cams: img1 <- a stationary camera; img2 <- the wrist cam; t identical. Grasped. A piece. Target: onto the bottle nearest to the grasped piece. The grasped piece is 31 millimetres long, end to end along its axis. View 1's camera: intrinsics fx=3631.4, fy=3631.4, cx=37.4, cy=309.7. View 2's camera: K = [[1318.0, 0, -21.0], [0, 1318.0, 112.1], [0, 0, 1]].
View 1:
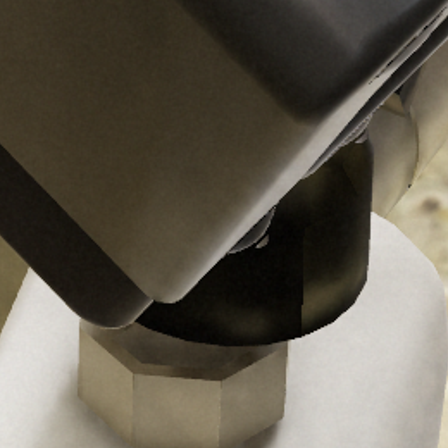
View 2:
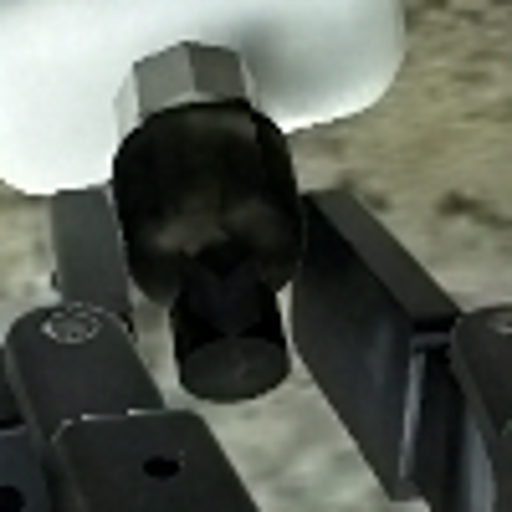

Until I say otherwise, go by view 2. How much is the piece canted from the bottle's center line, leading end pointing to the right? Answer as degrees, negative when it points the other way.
1

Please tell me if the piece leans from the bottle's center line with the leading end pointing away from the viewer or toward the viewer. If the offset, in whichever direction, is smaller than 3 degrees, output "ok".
ok

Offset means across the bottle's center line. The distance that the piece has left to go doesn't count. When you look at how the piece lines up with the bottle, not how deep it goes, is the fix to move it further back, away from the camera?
Yes

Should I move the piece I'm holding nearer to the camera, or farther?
I should move it farther.

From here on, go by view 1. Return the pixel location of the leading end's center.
(221, 256)

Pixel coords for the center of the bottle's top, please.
(187, 306)

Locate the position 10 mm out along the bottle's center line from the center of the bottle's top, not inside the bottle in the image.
(190, 221)

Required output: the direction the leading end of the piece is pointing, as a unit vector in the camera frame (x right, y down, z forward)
[0.02, 0.75, 0.66]

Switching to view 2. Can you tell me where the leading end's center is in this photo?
(199, 165)

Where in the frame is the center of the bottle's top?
(193, 139)

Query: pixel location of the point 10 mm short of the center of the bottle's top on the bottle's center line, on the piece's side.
(204, 197)

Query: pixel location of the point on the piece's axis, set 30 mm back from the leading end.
(233, 370)

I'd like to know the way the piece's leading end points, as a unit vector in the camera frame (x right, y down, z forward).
[-0.02, -0.76, 0.65]

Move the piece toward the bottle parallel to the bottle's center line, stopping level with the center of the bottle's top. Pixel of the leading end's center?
(192, 125)

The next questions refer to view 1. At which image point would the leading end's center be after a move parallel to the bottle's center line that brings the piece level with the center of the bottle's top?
(218, 316)
